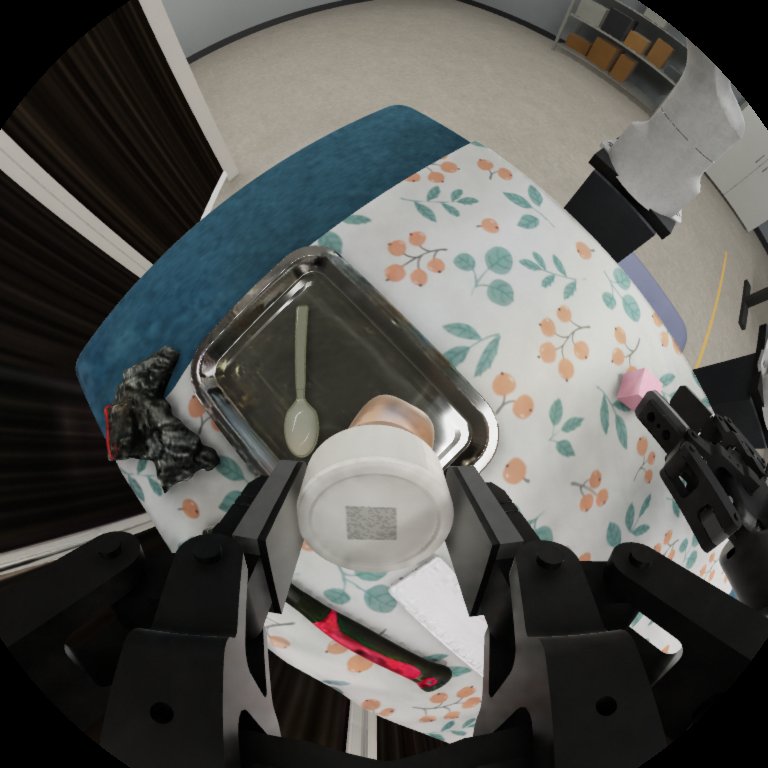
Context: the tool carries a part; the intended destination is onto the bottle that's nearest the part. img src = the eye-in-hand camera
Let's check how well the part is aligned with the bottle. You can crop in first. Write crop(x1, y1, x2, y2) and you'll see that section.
crop(290, 350, 530, 590)
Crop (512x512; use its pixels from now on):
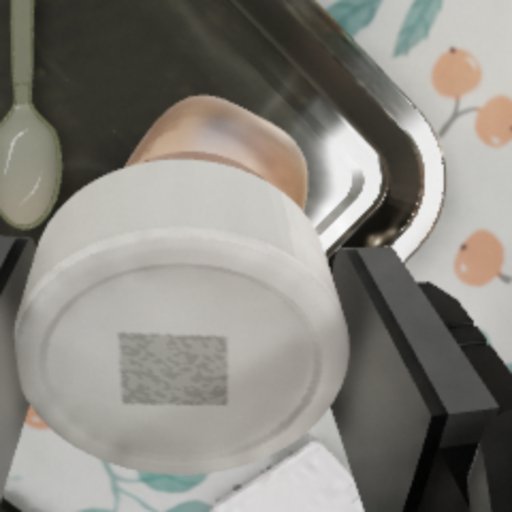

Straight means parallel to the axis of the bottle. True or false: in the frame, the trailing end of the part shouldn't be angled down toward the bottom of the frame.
True

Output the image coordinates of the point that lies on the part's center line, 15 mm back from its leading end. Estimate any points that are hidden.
(180, 361)

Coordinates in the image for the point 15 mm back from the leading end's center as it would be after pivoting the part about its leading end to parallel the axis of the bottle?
(179, 311)

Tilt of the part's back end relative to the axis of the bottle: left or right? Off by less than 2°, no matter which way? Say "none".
none

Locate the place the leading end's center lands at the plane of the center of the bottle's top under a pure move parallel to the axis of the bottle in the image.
(180, 272)

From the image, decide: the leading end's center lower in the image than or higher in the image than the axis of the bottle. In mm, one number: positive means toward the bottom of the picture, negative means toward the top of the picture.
1.6

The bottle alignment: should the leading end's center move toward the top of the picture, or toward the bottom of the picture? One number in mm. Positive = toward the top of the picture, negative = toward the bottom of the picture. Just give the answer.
1.6

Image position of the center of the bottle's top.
(190, 263)

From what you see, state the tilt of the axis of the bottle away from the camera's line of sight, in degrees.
8°

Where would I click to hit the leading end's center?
(180, 289)

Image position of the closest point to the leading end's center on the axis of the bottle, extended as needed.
(192, 278)

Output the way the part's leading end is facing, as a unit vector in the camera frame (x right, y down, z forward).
[-0.03, -0.32, 0.95]
